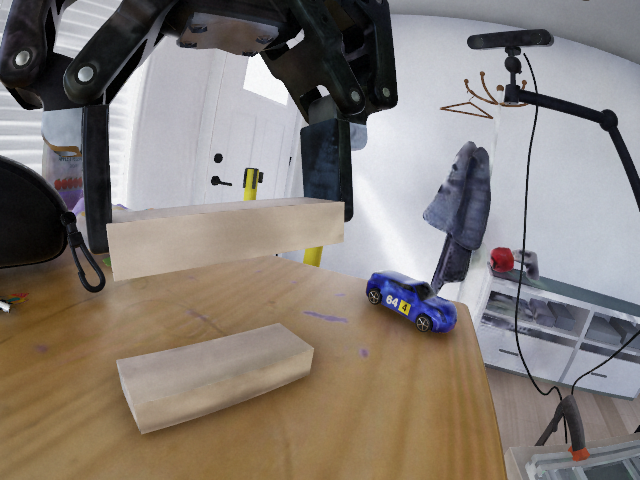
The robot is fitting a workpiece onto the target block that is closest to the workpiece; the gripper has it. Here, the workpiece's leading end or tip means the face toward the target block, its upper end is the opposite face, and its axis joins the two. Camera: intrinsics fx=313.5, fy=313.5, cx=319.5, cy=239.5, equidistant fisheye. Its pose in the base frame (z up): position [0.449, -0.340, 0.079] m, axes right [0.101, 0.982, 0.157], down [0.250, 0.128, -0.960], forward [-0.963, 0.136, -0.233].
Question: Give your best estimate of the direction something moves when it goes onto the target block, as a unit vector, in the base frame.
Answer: [0.00, 0.00, -1.00]
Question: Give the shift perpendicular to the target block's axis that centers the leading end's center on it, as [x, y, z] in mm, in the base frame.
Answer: [-0.1, -1.9, 0.0]
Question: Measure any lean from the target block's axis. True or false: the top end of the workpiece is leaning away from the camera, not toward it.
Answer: True
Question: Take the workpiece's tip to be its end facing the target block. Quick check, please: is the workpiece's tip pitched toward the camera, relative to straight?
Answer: Yes
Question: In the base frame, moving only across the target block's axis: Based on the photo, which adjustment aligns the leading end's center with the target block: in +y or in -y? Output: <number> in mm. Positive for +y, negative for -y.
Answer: -2
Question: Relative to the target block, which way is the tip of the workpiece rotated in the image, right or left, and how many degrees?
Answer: Right, 8 degrees
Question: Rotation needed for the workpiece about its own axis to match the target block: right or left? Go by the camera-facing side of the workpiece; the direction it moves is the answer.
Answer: right
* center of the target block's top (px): (220, 357)
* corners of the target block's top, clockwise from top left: (115, 359), (279, 321), (315, 348), (132, 406)
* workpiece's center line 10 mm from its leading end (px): (228, 220)
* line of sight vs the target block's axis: 53 deg
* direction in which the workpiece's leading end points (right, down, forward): [-0.01, 0.98, 0.22]
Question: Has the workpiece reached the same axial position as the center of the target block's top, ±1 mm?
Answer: no
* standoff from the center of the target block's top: 42 mm
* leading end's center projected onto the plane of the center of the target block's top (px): (225, 358)
